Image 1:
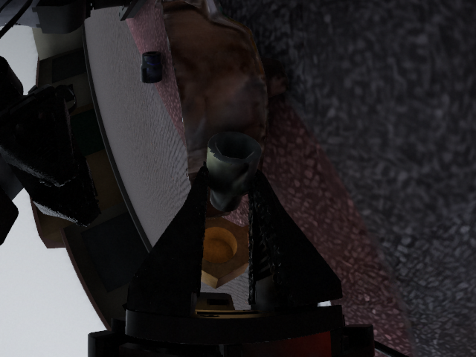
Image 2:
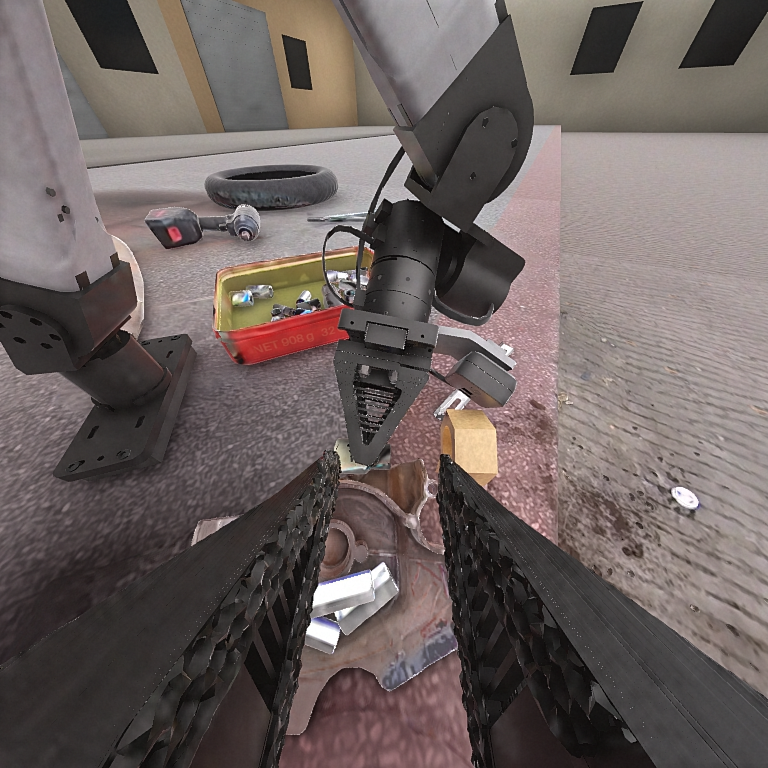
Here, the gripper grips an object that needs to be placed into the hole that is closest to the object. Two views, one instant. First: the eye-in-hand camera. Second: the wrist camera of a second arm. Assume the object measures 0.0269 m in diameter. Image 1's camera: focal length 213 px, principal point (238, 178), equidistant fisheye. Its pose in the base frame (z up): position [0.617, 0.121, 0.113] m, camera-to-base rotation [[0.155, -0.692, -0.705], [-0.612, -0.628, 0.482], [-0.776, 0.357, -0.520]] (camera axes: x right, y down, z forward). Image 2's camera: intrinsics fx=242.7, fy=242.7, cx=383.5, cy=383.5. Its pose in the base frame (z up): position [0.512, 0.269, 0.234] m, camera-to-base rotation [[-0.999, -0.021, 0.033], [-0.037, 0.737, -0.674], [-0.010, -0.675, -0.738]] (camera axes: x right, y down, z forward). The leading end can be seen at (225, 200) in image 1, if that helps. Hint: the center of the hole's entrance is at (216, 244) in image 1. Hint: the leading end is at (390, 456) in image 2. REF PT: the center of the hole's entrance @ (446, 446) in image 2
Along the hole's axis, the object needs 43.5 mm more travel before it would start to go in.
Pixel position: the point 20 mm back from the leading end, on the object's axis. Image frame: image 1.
(229, 177)
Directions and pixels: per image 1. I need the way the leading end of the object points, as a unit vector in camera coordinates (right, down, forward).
[-0.15, 0.70, 0.70]
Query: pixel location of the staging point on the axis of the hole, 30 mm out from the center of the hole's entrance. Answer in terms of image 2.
(408, 445)
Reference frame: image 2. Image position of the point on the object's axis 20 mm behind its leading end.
(365, 456)
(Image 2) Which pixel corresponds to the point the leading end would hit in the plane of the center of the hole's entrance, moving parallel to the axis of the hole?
(446, 458)
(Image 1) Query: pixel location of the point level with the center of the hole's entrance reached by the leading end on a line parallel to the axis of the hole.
(219, 233)
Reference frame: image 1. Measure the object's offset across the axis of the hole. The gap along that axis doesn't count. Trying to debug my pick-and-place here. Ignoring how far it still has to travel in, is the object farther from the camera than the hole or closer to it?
Farther
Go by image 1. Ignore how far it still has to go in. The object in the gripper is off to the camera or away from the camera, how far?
Away from the camera, 9.7 mm.
